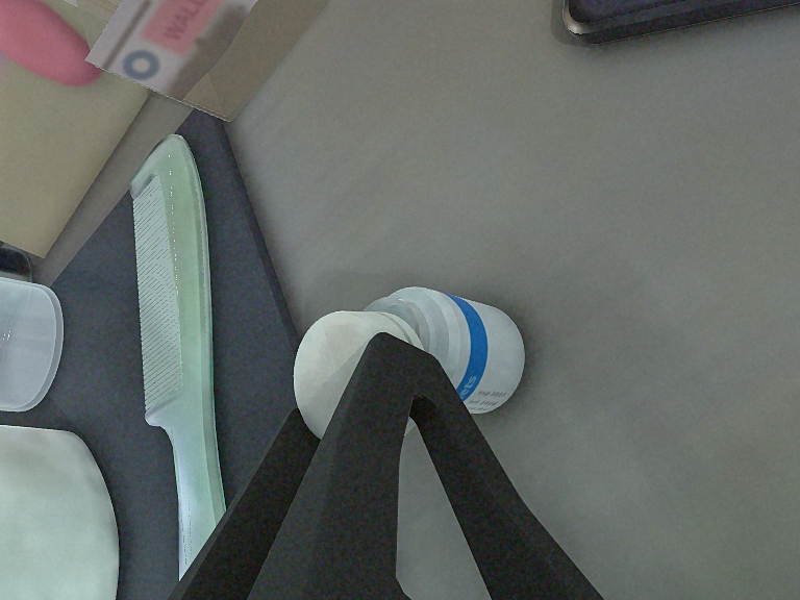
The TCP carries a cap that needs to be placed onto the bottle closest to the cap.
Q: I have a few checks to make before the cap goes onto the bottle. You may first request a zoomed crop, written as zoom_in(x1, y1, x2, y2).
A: zoom_in(320, 260, 590, 530)
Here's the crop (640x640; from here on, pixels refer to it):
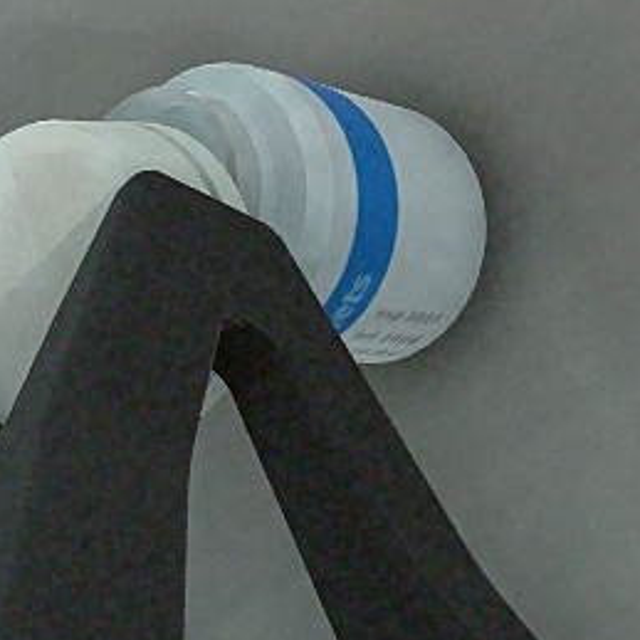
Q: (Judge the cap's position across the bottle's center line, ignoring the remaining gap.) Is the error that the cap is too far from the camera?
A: No
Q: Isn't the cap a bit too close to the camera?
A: Yes
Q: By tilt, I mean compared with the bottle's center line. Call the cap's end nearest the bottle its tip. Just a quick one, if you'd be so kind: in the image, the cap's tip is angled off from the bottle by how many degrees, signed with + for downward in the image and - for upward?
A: -6°
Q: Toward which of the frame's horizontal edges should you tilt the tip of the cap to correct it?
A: Toward the bottom edge
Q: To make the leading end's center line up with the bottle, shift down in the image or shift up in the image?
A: up
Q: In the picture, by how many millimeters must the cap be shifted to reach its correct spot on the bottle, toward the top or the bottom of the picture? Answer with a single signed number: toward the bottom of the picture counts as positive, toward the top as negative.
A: -7.7 mm
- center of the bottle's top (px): [151, 194]
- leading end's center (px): [137, 277]
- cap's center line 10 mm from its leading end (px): [57, 279]
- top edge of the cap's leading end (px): [150, 122]
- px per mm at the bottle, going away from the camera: 7.7
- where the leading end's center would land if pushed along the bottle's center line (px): [204, 285]
